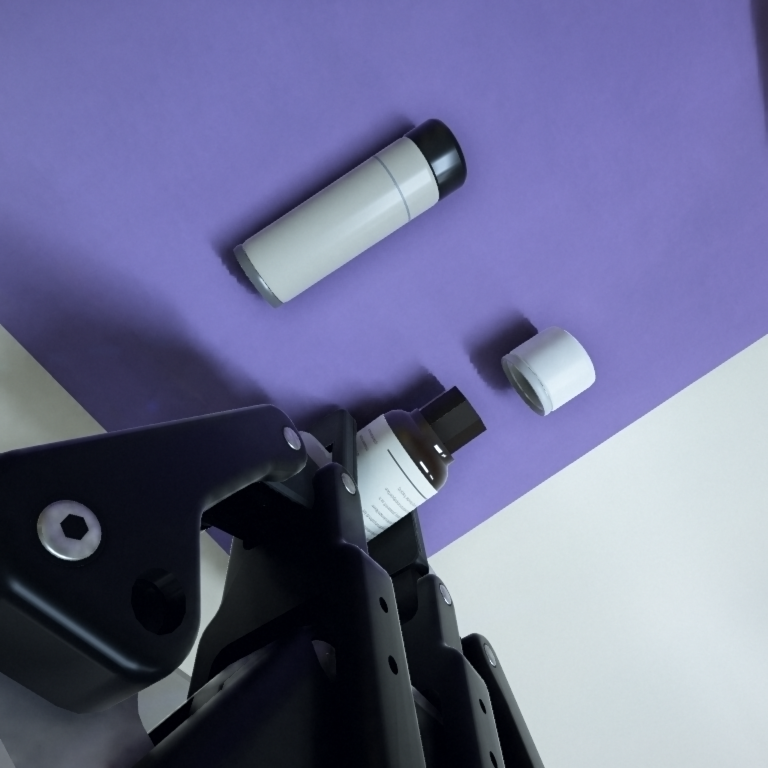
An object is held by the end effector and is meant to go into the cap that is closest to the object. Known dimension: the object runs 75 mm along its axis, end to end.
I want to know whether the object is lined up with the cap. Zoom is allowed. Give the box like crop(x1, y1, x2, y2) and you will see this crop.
crop(330, 280, 610, 560)
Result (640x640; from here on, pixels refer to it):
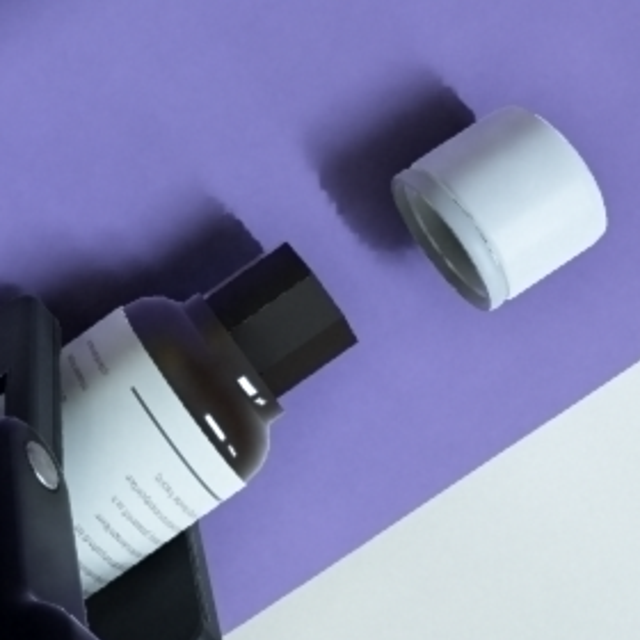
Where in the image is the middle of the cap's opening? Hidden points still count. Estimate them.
[439, 244]
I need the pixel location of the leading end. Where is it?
[319, 289]
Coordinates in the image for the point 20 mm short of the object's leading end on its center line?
[193, 379]
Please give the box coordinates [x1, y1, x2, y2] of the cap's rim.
[395, 183, 486, 305]
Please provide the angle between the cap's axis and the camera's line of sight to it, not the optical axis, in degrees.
77.2
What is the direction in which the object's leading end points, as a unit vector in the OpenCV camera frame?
[0.81, -0.58, -0.03]
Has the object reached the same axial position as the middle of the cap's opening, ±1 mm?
No
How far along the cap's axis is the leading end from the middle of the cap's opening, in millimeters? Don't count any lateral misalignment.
16.7 mm
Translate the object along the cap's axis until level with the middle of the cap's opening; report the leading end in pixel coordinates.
[427, 218]
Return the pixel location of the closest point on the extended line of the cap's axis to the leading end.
[333, 314]
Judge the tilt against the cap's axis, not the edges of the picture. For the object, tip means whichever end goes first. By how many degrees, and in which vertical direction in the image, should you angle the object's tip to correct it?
2.2° down
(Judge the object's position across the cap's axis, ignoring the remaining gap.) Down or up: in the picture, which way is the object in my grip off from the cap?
up
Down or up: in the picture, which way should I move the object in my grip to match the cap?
down
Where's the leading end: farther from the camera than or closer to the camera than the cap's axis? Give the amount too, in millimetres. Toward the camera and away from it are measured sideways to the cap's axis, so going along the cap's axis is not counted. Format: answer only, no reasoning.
2.9 mm closer
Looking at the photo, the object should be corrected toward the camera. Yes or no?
No
